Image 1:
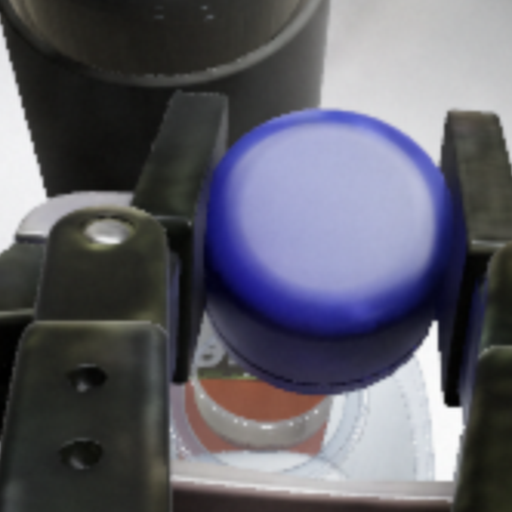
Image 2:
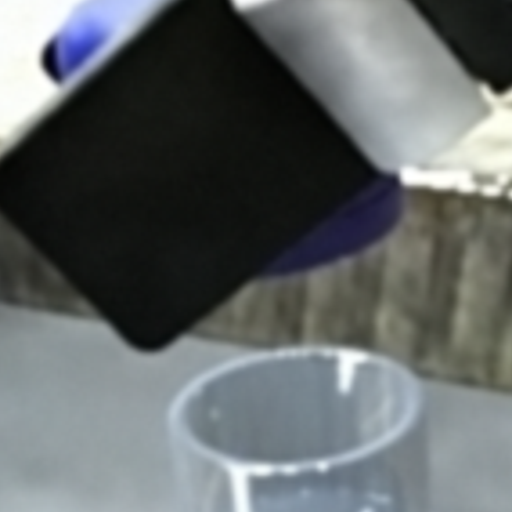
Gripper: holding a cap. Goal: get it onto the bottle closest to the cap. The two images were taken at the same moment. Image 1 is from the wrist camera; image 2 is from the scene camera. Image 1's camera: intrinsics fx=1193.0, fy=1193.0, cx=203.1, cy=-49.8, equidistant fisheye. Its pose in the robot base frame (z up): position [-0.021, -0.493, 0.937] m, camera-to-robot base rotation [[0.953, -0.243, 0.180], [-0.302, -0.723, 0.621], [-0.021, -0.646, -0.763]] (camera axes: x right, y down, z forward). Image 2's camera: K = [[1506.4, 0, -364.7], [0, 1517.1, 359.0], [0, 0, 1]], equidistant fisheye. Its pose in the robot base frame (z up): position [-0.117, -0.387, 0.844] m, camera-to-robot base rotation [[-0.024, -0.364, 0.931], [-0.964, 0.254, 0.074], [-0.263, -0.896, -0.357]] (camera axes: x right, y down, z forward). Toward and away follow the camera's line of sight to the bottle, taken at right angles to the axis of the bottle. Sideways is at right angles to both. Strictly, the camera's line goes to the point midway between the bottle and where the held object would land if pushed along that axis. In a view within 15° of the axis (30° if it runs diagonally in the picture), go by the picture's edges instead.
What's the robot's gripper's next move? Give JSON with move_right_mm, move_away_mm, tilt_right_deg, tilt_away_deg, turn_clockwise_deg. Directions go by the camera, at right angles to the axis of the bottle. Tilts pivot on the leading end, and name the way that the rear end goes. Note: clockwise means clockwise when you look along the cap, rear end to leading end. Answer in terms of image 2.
{"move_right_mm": 3.0, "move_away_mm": -6.4, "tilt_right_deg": -1, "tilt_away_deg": 1, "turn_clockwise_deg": 0}
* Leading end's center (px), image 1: (321, 284)
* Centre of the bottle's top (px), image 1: (267, 350)
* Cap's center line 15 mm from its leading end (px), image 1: (326, 235)
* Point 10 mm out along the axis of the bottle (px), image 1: (269, 324)
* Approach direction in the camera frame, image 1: [0.02, 0.65, 0.76]
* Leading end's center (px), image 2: (245, 214)
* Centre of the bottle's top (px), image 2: (297, 406)
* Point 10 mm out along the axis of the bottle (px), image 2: (288, 309)
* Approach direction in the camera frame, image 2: [0.26, 0.90, 0.36]
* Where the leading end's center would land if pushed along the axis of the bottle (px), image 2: (264, 379)
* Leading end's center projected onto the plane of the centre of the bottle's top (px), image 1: (313, 333)
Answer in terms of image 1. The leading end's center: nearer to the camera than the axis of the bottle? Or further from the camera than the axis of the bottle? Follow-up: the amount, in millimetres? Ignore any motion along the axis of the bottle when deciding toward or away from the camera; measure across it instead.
3 mm further
